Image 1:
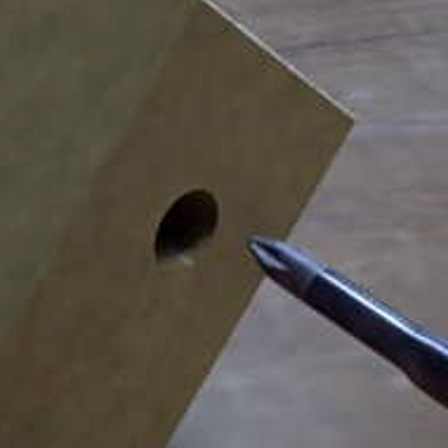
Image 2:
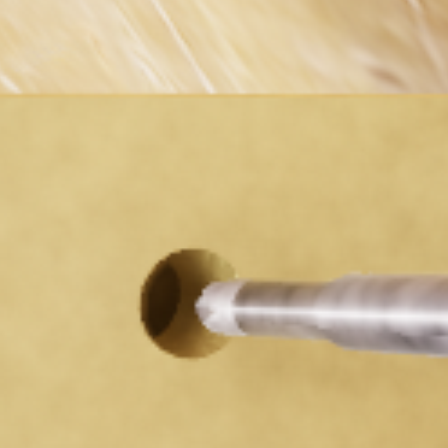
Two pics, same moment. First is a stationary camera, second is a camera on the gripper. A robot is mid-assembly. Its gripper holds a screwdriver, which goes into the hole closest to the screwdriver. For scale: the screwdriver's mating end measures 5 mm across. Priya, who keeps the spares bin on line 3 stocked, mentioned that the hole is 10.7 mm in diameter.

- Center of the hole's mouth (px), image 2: (192, 303)
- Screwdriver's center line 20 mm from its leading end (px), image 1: (379, 327)

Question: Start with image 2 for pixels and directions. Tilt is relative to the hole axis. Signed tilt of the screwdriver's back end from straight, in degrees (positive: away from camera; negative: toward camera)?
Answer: +2.9°

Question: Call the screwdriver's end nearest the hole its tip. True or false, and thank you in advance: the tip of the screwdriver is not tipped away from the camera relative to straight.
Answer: True
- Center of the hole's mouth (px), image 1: (186, 230)
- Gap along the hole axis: 9 mm
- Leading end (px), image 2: (201, 306)
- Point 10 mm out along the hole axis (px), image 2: (234, 310)
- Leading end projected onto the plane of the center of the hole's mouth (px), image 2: (165, 300)
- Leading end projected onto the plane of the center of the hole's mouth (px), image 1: (200, 211)

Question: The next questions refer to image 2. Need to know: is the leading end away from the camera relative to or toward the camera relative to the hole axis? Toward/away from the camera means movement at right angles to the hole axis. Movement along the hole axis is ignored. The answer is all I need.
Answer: Toward
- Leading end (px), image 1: (252, 241)

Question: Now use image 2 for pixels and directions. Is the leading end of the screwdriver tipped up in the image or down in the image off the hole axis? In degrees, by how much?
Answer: Down, 3.0°

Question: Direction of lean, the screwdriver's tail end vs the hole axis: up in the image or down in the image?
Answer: Up
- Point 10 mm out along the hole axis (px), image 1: (245, 265)
